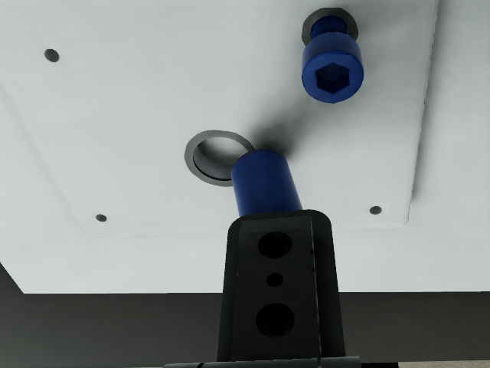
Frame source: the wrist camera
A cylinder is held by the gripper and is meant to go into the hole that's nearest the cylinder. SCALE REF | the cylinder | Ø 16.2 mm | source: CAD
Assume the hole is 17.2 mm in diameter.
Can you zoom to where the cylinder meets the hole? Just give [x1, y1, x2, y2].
[160, 60, 380, 280]
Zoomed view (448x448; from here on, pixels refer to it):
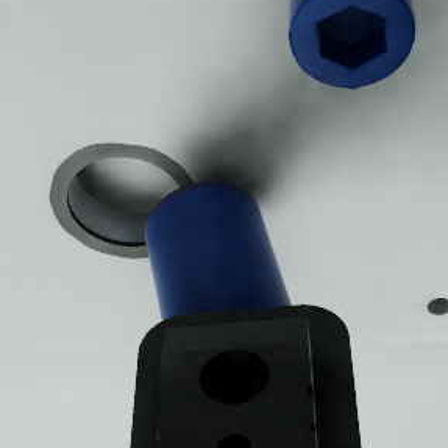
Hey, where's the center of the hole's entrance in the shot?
(125, 203)
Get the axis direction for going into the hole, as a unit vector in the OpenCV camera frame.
[0.08, -0.70, 0.71]
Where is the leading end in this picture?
(202, 225)
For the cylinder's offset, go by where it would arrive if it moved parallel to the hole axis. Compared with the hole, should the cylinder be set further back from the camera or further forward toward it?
Further back
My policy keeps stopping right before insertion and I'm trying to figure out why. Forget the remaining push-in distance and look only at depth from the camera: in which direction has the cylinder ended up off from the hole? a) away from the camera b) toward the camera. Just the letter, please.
b
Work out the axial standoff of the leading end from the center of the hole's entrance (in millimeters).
6
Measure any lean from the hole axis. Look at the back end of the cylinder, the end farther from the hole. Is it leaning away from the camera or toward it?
Toward it
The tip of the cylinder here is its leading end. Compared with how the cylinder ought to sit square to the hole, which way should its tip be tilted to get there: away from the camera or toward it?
Toward it
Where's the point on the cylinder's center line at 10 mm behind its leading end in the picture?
(215, 275)
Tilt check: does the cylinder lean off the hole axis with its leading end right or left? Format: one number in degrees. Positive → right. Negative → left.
-13
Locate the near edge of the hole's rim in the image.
(130, 157)
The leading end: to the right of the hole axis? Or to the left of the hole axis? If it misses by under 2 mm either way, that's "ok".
right
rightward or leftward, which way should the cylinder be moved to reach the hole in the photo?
leftward
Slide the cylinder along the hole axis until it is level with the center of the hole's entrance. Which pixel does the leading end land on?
(205, 198)
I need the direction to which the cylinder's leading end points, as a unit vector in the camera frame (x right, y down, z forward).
[-0.15, -0.66, 0.73]
